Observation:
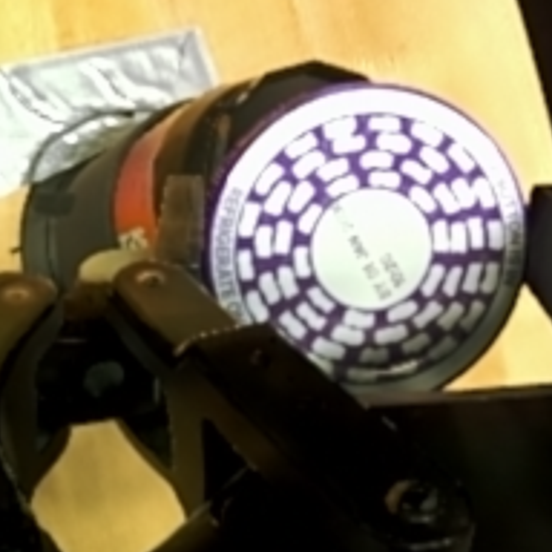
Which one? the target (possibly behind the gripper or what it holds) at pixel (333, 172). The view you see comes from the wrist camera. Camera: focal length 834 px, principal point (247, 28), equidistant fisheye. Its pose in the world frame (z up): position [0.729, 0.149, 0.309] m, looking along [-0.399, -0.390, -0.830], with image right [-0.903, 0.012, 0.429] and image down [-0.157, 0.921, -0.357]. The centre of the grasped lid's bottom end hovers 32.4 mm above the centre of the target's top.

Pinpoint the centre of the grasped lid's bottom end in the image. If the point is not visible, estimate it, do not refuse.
(364, 245)
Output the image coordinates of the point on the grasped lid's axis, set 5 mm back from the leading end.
(369, 248)
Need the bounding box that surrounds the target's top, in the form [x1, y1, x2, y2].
[223, 58, 427, 291]
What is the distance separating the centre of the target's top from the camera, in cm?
21.0 cm
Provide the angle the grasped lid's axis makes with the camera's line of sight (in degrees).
13°
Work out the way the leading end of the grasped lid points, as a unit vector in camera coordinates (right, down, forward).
[-0.06, 0.15, 0.99]
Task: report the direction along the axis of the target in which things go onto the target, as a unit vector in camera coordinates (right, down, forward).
[-0.43, 0.36, 0.83]
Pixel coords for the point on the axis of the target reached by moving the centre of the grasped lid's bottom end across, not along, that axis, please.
(409, 140)
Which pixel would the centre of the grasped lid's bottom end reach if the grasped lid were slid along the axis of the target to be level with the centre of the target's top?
(289, 264)
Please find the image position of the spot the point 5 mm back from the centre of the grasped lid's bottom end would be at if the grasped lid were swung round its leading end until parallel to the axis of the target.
(378, 242)
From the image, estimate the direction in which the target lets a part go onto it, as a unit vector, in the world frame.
[0.00, 0.00, -1.00]
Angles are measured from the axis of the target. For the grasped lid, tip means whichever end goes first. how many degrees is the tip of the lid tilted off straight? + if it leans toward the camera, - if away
-25°
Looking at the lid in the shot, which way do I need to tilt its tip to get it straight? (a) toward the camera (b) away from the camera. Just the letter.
a
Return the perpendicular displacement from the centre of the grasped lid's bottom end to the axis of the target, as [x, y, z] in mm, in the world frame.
[-13.0, -23.5, 0.0]
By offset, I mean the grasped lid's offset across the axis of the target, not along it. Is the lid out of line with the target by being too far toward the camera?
Yes
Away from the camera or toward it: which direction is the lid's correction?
Away from the camera.
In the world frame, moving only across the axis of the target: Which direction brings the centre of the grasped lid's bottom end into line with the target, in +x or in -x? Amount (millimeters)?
-x, 13.0 mm
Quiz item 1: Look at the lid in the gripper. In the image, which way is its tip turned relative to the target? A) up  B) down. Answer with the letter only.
A
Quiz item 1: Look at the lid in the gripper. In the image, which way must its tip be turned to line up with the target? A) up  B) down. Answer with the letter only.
B
